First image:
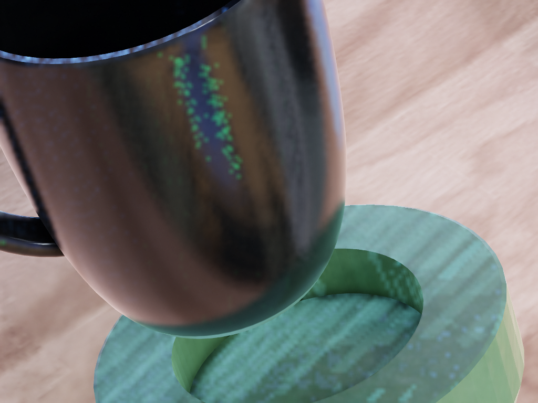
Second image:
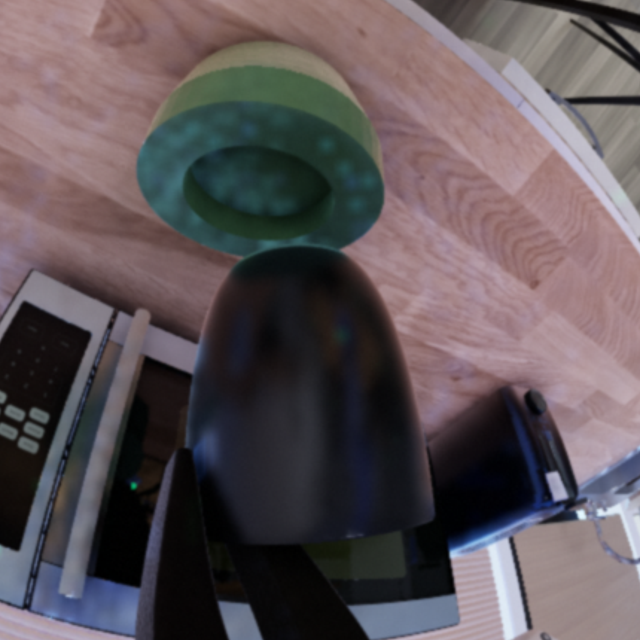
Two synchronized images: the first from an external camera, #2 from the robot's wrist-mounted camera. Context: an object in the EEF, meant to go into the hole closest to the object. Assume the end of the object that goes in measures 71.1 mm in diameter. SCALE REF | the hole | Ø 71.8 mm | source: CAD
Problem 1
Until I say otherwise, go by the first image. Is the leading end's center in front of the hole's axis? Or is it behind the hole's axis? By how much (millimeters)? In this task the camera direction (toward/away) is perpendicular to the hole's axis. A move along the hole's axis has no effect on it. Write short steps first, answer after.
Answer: The first image: leading end at [223, 259], hole at [296, 326]
The second image: leading end at [293, 281], hole at [257, 199]
Let g be the gap along the axis, d the offset away from the first image's camera, and s the offset to the right in the first image
s ≈ -12.4 mm
In the first image it looks 22.3 mm out along the axis: 0.83 g + 0.56 d + 0.01 s = 22.3
In the second image it looks 21.0 mm across the axis (right is positive): -0.83 d - 0.55 s = 21.0
Solving: g = 38.5 mm, d = -17.1 mm
Answer: In front, 17.1 mm
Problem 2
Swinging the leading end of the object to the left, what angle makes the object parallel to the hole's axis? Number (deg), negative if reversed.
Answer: -1
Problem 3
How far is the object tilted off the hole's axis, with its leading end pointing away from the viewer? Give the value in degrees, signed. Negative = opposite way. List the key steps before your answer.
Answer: If it were straight, the object would be seen about 58° from end-on
It's seen about 48° from end-on
Its tail end leans 58 - 48 = 10° toward the viewer, so its leading end points away from the viewer
Answer: 10
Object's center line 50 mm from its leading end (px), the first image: [174, 113]
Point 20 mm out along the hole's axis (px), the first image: [276, 268]
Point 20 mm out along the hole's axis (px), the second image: [251, 235]
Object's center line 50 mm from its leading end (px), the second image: [301, 396]
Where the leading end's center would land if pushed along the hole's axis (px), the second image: [300, 208]
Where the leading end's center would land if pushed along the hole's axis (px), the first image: [264, 374]
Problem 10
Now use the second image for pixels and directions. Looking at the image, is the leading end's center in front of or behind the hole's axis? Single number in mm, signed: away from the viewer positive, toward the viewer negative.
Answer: 2.4
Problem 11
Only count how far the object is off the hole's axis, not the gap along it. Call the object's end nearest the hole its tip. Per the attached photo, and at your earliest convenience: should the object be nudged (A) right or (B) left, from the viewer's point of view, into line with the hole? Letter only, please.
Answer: B
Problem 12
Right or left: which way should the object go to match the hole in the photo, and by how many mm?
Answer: Left, 20.9 mm
